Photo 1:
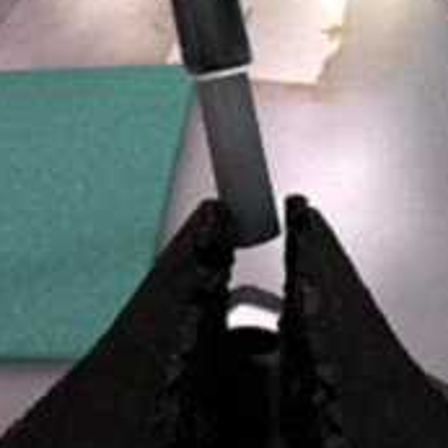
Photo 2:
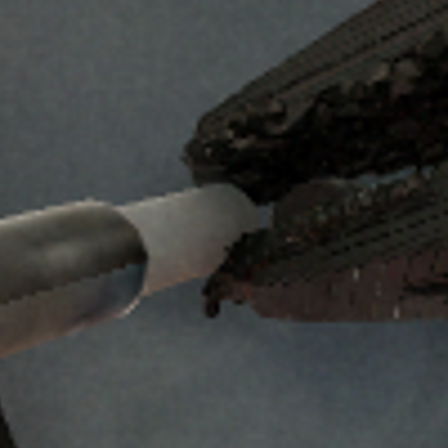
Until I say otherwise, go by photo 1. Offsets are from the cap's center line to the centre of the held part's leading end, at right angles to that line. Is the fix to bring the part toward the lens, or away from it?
Toward the lens, 4 mm.
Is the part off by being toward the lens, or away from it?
Away from the lens, 4 mm.
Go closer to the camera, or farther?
Closer.
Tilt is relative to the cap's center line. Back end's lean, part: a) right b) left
b
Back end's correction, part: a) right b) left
a
